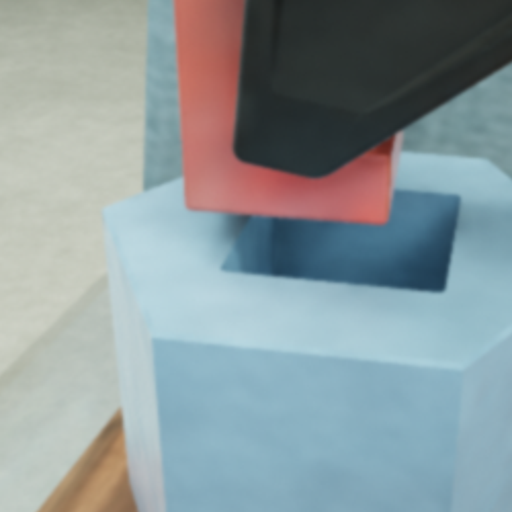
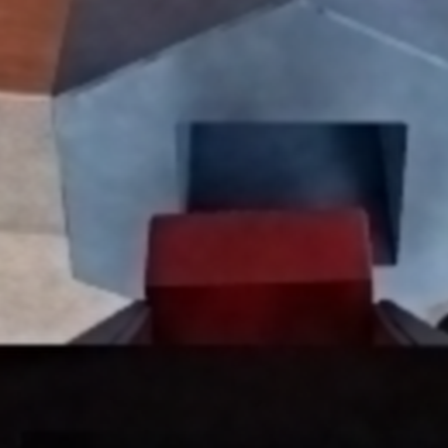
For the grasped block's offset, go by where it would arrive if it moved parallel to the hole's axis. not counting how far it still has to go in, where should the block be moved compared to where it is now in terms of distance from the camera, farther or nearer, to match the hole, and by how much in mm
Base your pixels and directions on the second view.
nearer, 7.9 mm
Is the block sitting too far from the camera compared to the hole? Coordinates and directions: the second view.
Yes
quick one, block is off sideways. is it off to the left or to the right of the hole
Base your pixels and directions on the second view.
to the left
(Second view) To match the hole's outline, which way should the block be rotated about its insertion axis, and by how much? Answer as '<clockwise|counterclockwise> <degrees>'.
clockwise 3
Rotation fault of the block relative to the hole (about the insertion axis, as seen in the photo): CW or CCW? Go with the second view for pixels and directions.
CCW
